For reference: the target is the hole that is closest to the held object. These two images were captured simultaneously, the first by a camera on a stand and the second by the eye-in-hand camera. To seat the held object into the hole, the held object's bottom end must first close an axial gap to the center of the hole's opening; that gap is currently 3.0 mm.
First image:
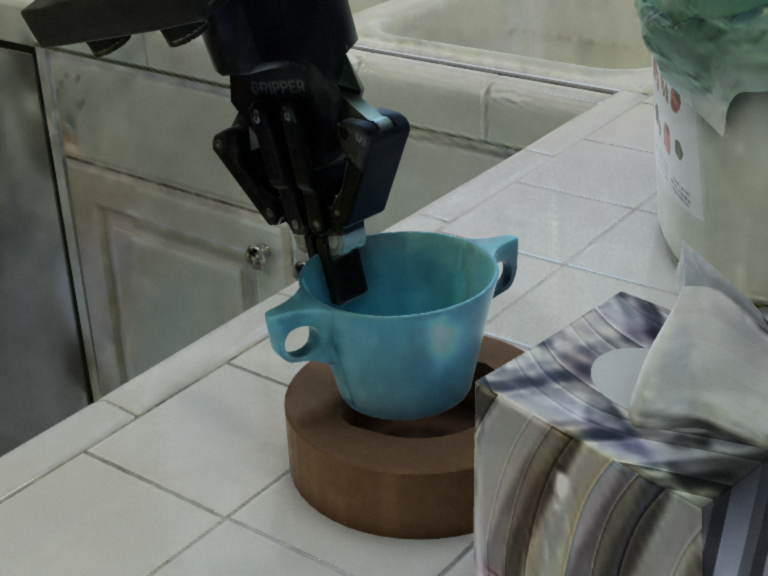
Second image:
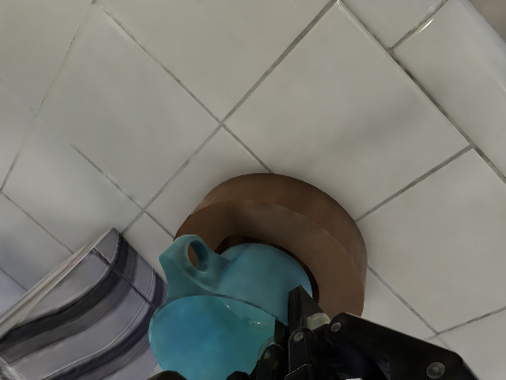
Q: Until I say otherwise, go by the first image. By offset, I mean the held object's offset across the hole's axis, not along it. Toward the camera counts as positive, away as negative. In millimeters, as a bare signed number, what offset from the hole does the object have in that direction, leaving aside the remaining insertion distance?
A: -1.7
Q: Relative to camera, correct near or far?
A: Near
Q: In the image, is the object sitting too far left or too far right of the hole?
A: Left
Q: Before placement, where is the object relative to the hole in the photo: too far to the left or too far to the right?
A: It's too far to the left.
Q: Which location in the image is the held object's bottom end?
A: x=405, y=387
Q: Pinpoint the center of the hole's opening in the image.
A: x=420, y=393
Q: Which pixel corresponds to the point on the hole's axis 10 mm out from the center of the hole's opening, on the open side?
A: x=420, y=376
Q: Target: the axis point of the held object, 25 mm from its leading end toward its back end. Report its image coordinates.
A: x=402, y=344
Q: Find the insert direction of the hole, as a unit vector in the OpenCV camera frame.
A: [0.04, 0.89, 0.45]
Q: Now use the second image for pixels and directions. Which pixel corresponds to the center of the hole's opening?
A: x=260, y=286
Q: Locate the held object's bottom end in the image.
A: x=262, y=282
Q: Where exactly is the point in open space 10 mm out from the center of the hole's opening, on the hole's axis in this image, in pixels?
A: x=256, y=297
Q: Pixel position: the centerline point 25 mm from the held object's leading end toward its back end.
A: x=251, y=308
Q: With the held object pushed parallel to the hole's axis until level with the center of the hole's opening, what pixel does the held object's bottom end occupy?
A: x=263, y=279
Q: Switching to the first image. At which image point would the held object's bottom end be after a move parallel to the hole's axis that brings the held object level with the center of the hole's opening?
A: x=405, y=392
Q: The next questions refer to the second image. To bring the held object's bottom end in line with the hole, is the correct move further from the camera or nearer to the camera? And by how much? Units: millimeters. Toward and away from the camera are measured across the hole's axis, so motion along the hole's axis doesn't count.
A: 8.0 mm further
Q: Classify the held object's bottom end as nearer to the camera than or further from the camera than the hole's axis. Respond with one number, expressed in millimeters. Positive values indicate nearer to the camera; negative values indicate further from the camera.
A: +8.0
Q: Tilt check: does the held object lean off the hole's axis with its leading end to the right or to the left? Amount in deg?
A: 0 degrees
